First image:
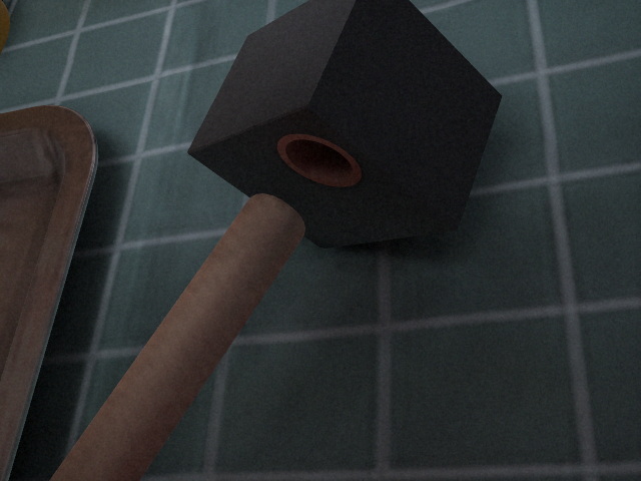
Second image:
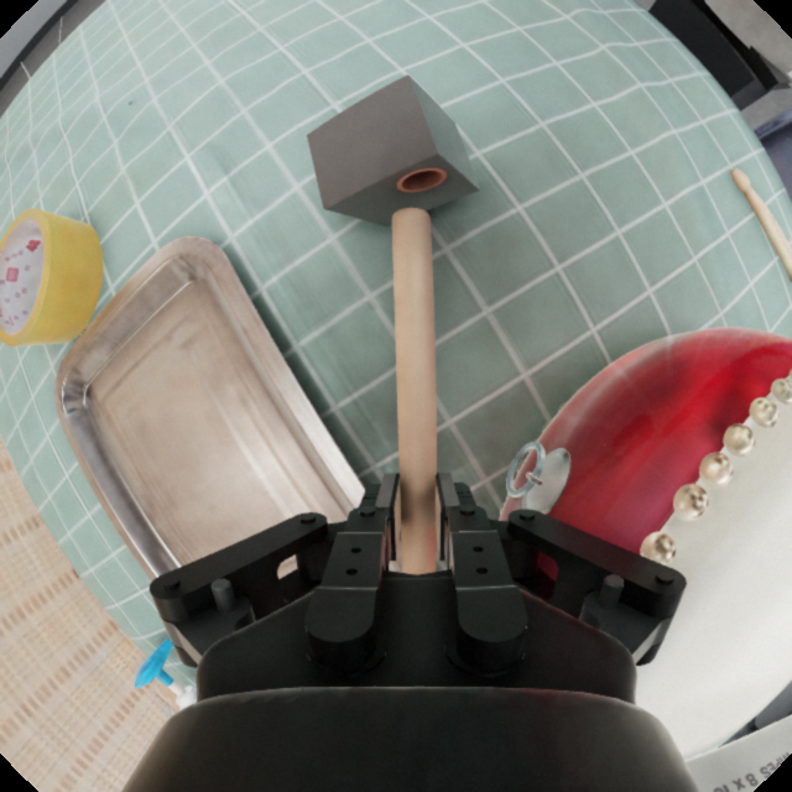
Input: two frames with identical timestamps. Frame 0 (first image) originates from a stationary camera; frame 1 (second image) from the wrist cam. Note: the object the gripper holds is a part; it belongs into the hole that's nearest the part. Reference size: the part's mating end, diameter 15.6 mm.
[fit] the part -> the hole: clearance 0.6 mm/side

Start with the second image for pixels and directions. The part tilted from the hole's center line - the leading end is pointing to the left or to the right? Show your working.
Leading end at [410, 212]
50 mm back along its center line: [415, 331]
If it were straight, that would be at [441, 328]
The difference has a component of 26.7 px to the left
At about 2.52 px/mm, that's 26.7 / 2.52 = 10.6 mm
Its tail end leans asin(10.6 / 50) = 12° that way, so its leading end points to the right
=> Right

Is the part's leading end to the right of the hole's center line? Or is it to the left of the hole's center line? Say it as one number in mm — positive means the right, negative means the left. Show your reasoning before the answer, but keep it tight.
Leading end at [410, 212], hole at [421, 180]
Gap along the axis ≈ 10.7 mm
Pushed straight in, it lands at [404, 189]
Its miss has a component of 19.7 px to the left
Scale that way ≈ 2.44 px/mm
Offset = 19.7 / 2.44 = 8.1 mm
=> -8.1

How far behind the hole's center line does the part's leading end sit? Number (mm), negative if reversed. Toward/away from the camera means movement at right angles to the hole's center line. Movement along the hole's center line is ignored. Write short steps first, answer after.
The second image: leading end at [410, 212], hole at [421, 180]
The first image: leading end at [283, 208], hole at [319, 161]
Let g be the gap along the axis, d the offset away from the second image's camera, and s the offset to the right in the second image
s ≈ -8.1 mm
In the second image it looks 11.5 mm out along the axis: 0.91 g + 0.42 d + 0.01 s = 11.5
In the first image it looks -3.4 mm across the axis (right is positive): 0.64 d + 0.77 s = -3.4
Solving: g = 10.7 mm, d = 4.4 mm
=> 4.4
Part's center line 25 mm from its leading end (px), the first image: [223, 294]
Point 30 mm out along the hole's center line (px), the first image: [270, 274]
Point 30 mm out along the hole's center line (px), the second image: [441, 247]
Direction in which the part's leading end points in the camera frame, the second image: [-0.03, -0.99, -0.13]
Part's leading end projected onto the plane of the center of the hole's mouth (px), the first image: [299, 170]

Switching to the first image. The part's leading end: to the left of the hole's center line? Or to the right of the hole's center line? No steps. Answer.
Left

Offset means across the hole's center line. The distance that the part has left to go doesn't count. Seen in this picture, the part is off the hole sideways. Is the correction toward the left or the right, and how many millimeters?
Toward the right, 3.3 mm
